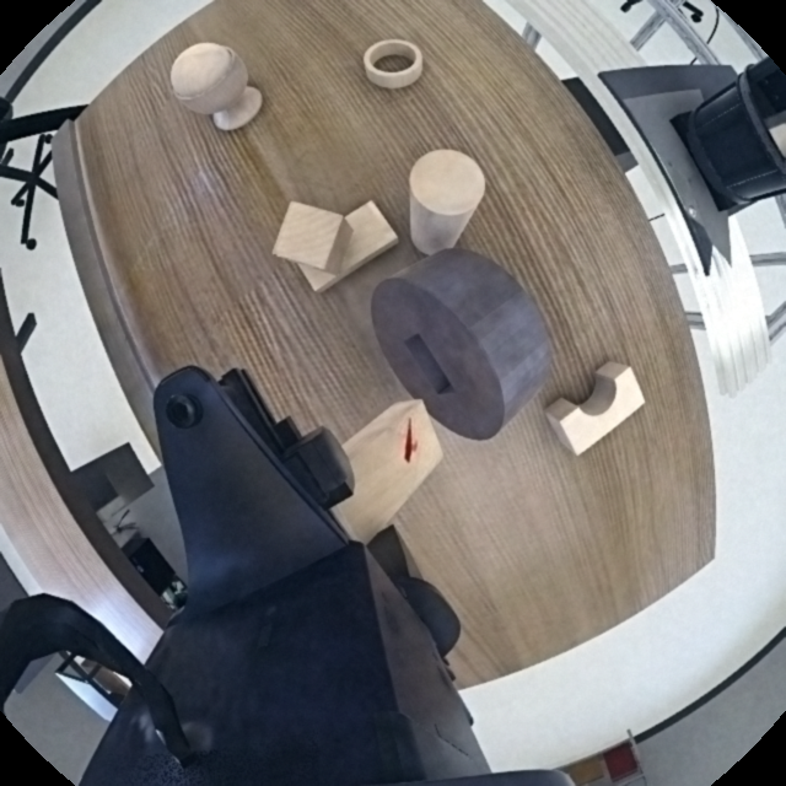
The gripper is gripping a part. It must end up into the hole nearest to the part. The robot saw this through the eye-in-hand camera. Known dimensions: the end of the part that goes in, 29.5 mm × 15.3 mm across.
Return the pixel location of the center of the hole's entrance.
(428, 365)
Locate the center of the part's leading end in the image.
(420, 429)
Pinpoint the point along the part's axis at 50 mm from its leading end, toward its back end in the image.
(349, 498)
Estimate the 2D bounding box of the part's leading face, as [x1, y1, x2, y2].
[395, 397, 445, 456]
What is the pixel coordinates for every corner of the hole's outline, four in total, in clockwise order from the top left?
(403, 340), (418, 332), (455, 392), (438, 394)
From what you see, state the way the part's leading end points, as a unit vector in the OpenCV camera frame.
[0.55, -0.43, 0.71]
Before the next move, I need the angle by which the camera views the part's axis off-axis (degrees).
45°
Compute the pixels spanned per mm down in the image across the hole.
2.1
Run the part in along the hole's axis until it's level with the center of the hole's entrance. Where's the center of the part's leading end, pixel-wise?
(457, 398)
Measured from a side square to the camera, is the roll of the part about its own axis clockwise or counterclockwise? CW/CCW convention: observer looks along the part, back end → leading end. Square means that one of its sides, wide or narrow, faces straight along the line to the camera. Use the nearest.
clockwise
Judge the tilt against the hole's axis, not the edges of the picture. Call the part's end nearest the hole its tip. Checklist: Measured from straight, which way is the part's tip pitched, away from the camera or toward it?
The tip is pitched 27° away from the camera.
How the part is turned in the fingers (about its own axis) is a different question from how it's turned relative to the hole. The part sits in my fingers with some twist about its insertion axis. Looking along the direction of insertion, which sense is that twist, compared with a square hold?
Clockwise
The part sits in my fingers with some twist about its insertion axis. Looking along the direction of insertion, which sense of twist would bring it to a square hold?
Counterclockwise
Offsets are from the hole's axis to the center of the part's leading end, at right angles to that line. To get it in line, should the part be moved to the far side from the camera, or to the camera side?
To the far side from the camera, 2.1 mm.
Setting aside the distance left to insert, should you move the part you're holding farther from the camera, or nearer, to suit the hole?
Farther
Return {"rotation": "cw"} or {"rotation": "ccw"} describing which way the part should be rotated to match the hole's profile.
{"rotation": "ccw"}
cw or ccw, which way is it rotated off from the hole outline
cw
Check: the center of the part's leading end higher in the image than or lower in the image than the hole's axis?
lower
